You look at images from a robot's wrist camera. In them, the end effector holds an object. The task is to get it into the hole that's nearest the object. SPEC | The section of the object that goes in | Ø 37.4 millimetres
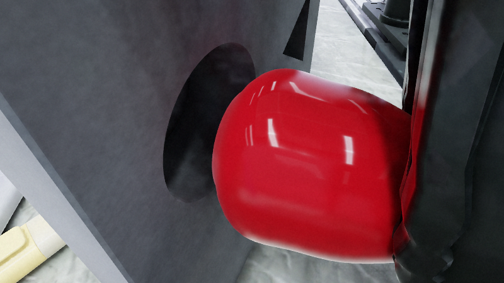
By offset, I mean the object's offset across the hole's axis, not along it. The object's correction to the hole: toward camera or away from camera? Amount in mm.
Toward camera, 2 mm.

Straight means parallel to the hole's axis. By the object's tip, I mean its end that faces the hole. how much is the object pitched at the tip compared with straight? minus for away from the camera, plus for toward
-2.7°

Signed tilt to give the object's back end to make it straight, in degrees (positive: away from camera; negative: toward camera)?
+2.7°
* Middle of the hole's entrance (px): (220, 123)
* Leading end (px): (235, 138)
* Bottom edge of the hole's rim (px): (191, 202)
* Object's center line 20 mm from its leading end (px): (318, 162)
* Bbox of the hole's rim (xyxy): [162, 42, 255, 202]
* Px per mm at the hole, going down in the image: 4.0
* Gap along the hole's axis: 4 mm
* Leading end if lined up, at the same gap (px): (236, 128)
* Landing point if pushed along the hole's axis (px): (220, 133)
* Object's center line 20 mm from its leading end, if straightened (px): (317, 169)
